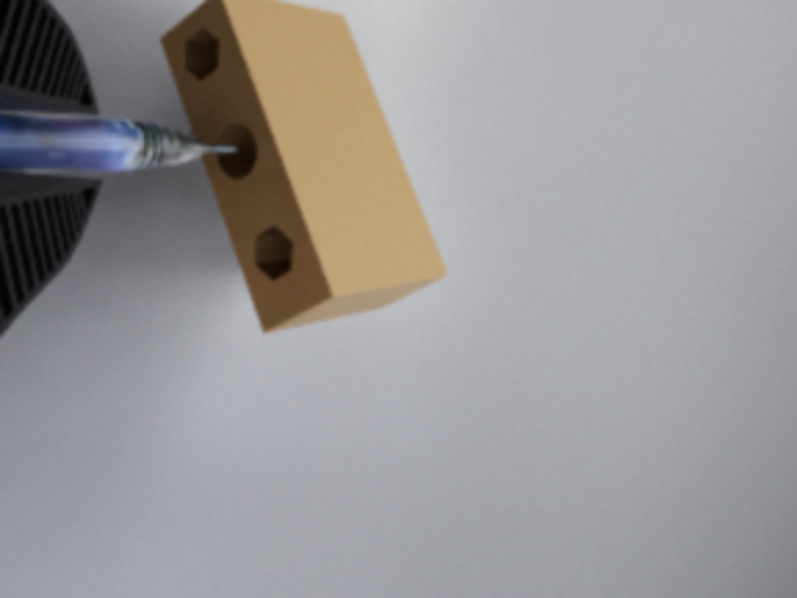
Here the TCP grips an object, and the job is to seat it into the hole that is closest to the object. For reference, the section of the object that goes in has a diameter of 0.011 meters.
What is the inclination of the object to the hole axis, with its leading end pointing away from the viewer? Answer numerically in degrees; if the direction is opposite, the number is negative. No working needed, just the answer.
-7
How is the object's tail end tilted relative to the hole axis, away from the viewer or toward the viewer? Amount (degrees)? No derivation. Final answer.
7° away
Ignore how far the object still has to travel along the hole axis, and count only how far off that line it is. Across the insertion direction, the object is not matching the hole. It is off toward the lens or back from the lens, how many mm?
Toward the lens, 2 mm.
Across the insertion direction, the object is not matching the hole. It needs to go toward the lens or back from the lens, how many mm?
Back from the lens, 2 mm.
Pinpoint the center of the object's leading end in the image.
(236, 149)
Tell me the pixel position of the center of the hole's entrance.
(236, 151)
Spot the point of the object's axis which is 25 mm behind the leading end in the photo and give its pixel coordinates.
(144, 146)
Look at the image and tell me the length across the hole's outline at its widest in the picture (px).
55
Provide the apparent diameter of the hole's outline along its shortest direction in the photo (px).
40
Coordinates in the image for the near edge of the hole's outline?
(256, 151)
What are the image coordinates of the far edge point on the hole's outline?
(216, 151)
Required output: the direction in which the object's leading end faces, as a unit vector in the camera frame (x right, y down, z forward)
[0.65, -0.02, 0.76]
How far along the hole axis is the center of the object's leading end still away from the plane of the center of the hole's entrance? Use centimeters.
0.2 cm
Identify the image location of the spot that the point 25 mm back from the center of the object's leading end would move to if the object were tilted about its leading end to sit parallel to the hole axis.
(153, 147)
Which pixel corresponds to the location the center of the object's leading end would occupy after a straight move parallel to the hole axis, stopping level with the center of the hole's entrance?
(242, 149)
